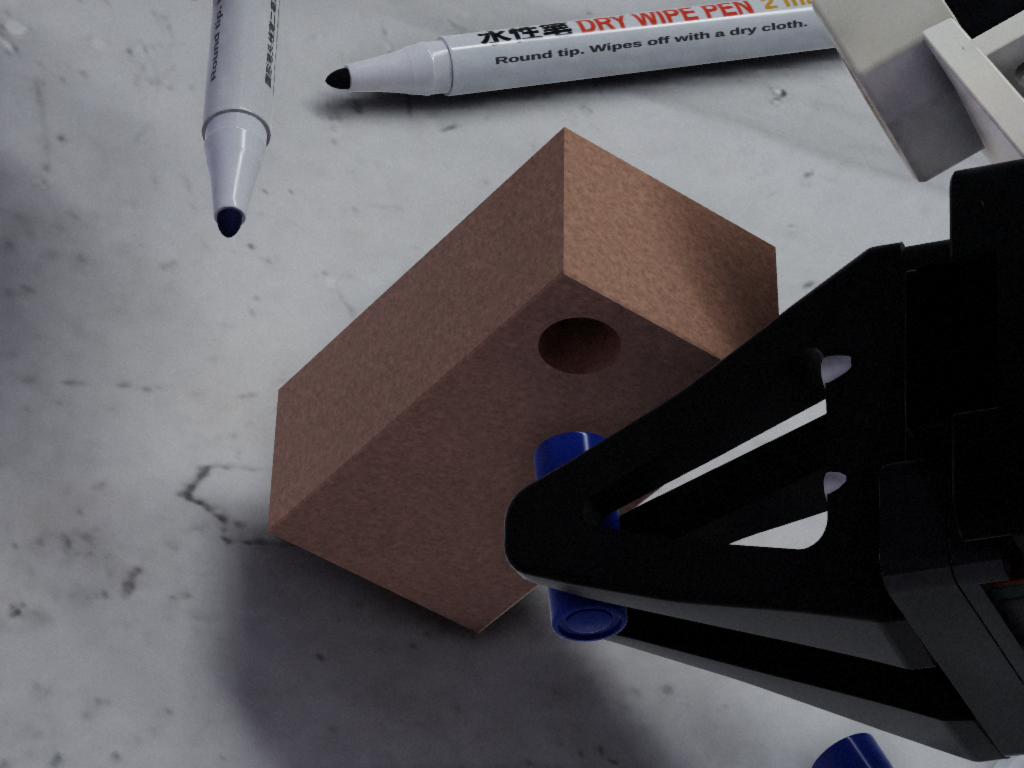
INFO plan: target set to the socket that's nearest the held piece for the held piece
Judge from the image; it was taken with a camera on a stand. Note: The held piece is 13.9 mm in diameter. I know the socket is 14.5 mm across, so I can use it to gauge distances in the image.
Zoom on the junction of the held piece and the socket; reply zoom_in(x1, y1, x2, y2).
zoom_in(360, 130, 890, 660)
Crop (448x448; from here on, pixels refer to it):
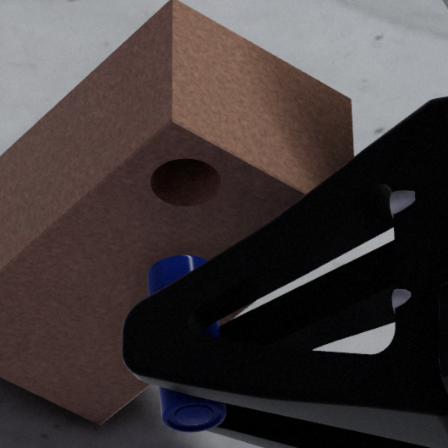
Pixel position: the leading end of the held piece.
(180, 272)
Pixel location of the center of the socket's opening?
(185, 182)
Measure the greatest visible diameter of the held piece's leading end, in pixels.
67 px
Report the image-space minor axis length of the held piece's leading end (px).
35 px
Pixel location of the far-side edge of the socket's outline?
(185, 206)
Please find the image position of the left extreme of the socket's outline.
(150, 182)
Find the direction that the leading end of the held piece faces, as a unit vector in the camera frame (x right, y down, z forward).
[-0.07, -0.84, 0.54]
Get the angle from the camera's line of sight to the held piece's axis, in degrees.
58 degrees
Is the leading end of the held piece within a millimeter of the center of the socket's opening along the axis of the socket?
no
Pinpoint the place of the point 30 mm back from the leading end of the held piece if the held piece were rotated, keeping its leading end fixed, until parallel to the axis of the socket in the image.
(180, 387)
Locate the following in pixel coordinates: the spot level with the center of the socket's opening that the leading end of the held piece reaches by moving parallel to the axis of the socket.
(180, 216)
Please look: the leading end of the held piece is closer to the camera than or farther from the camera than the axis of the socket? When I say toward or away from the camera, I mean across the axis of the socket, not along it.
farther
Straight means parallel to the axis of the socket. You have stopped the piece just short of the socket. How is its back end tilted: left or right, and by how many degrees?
Right, 5°
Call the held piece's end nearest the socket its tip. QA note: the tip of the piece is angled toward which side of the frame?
Left
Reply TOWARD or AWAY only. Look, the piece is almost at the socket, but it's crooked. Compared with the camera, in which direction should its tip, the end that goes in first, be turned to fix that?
AWAY
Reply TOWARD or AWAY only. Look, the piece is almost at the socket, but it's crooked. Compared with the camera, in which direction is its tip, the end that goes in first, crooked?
TOWARD
